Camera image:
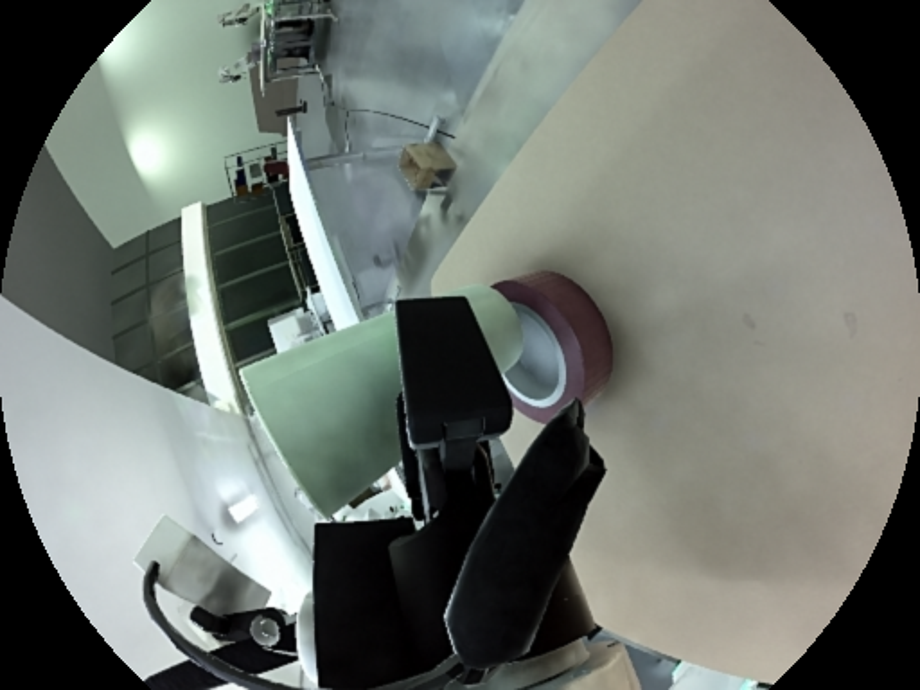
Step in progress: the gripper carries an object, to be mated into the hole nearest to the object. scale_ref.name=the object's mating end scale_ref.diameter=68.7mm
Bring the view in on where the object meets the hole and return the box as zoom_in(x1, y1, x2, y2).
zoom_in(210, 20, 650, 460)
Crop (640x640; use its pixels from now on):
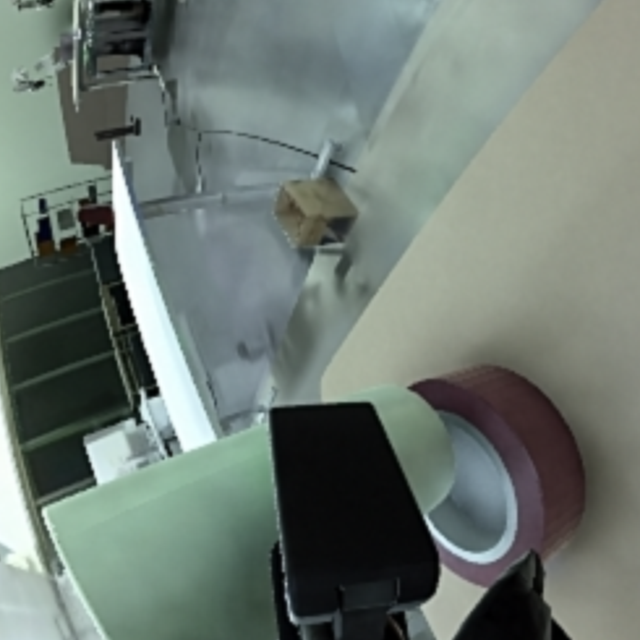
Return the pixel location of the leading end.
(403, 446)
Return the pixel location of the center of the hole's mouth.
(453, 489)
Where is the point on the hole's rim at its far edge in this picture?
(419, 502)
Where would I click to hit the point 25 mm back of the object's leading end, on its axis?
(368, 466)
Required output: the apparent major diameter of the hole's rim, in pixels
141
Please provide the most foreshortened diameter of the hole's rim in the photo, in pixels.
83
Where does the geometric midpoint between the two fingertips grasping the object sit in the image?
(308, 481)
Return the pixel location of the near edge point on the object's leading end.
(445, 422)
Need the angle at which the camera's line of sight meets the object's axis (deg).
49
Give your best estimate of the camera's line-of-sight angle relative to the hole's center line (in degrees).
54
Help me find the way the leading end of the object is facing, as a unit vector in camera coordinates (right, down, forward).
[0.71, -0.41, 0.58]
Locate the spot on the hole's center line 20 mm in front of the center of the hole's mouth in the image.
(425, 504)
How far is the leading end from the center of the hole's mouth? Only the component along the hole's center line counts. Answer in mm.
17.2 mm
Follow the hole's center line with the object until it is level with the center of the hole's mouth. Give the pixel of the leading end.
(429, 435)
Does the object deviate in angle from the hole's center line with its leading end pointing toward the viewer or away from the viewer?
away
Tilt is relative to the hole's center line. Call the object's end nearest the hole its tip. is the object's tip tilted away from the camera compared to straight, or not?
yes
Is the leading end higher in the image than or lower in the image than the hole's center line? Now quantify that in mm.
30.7 mm higher
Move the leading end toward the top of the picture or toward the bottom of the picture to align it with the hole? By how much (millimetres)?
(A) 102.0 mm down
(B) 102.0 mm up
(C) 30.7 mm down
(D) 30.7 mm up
C
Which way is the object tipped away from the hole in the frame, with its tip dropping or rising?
rising
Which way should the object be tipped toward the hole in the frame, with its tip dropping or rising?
dropping
